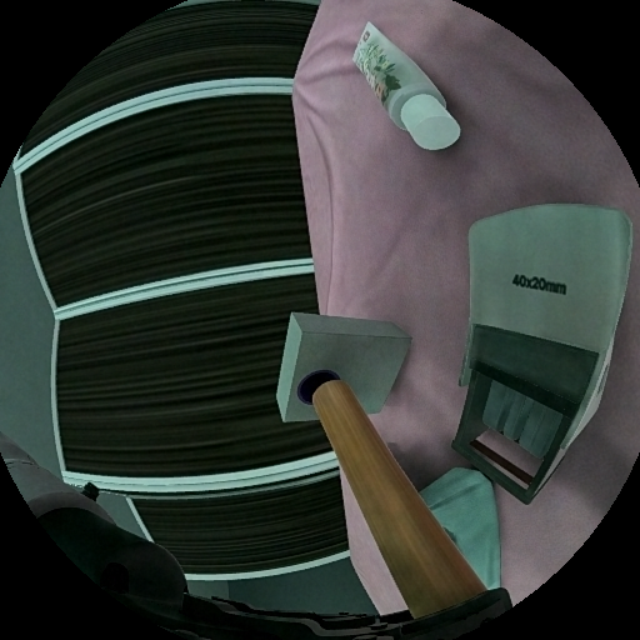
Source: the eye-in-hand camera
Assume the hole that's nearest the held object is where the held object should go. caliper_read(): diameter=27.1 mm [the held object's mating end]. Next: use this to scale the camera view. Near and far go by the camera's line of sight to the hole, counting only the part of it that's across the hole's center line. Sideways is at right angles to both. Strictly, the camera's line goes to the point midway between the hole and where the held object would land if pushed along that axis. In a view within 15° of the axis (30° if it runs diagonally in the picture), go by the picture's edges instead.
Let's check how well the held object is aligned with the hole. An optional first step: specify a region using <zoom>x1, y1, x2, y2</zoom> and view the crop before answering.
<zoom>250, 310, 460, 520</zoom>
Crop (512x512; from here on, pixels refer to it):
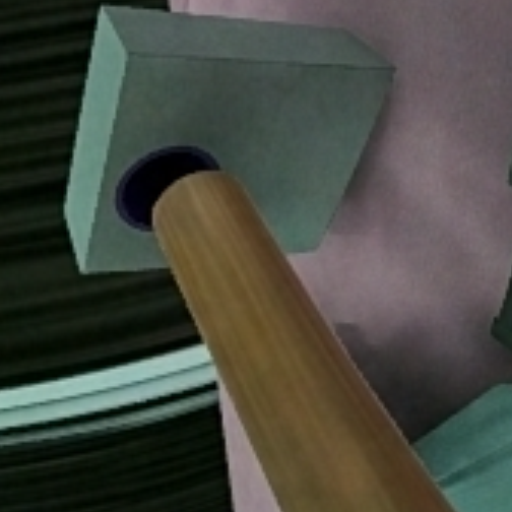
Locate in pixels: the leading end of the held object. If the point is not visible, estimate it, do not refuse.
(197, 206)
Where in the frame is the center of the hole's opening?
(169, 191)
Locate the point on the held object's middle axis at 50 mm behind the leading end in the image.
(274, 349)
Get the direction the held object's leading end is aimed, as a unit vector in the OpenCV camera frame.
[-0.29, -0.40, 0.87]
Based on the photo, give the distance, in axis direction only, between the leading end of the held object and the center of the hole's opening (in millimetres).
12.3 mm
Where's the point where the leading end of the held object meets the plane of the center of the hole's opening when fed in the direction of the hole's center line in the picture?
(183, 178)
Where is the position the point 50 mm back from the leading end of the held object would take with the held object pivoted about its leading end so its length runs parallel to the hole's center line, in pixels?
(277, 349)
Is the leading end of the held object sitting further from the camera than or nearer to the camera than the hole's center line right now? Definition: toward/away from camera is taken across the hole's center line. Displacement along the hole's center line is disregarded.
Nearer
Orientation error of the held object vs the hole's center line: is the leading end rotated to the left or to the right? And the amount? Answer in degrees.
Right, 1°
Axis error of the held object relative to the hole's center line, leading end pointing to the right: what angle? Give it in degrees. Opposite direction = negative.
1
